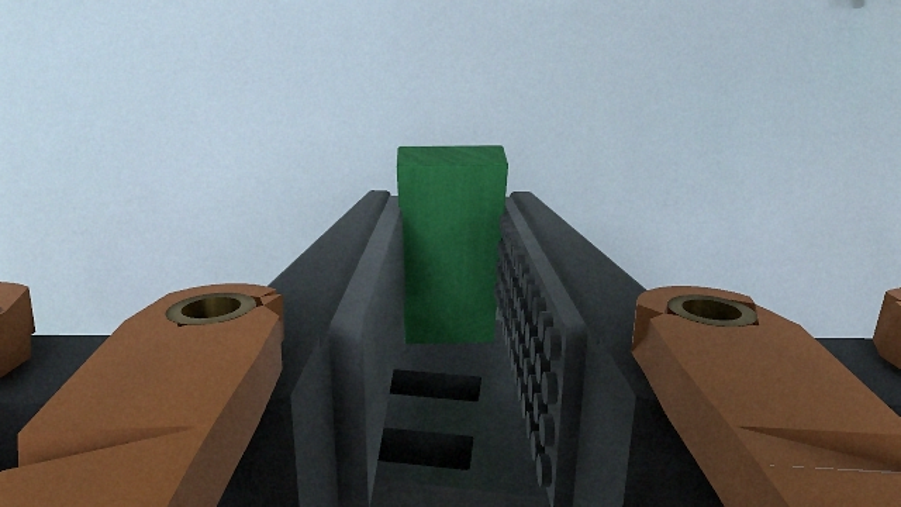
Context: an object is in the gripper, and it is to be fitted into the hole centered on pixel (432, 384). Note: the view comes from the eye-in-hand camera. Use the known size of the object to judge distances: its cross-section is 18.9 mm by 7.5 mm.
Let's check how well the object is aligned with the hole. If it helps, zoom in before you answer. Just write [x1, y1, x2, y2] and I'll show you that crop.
[220, 37, 690, 507]
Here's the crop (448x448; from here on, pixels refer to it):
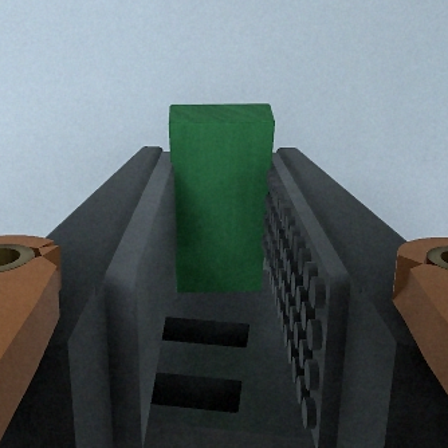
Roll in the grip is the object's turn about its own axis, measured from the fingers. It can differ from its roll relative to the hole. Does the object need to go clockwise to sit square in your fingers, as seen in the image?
Yes
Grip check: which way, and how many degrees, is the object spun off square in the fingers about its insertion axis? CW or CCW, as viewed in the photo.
CCW 2.3°
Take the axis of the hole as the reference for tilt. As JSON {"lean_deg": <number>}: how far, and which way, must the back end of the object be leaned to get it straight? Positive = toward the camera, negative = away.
{"lean_deg": -12.0}
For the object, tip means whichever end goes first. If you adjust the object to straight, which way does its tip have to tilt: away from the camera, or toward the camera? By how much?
Toward the camera, 12.0 degrees
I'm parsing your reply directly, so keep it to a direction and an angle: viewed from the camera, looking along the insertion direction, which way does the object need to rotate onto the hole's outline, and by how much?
clockwise 10.3°
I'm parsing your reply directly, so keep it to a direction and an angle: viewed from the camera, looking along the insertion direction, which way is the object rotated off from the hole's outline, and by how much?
counterclockwise 10.3°
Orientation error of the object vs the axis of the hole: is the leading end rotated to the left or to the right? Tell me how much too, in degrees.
0.0°
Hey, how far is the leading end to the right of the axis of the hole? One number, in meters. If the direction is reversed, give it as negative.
0.003
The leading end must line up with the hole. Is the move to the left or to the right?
left
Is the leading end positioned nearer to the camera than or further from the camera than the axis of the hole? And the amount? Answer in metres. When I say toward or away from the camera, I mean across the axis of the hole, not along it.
further, 0.011 m
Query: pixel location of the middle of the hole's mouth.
[202, 331]
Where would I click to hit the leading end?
[218, 281]
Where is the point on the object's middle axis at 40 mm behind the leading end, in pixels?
[220, 124]
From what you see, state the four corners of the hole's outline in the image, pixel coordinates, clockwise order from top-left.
[161, 316], [249, 324], [246, 348], [152, 339]
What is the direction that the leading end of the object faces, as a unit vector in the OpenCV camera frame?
[-0.01, 0.81, 0.59]
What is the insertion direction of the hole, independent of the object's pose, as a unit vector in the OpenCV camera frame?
[-0.01, 0.91, 0.41]
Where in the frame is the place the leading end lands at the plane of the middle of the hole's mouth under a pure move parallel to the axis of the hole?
[218, 301]
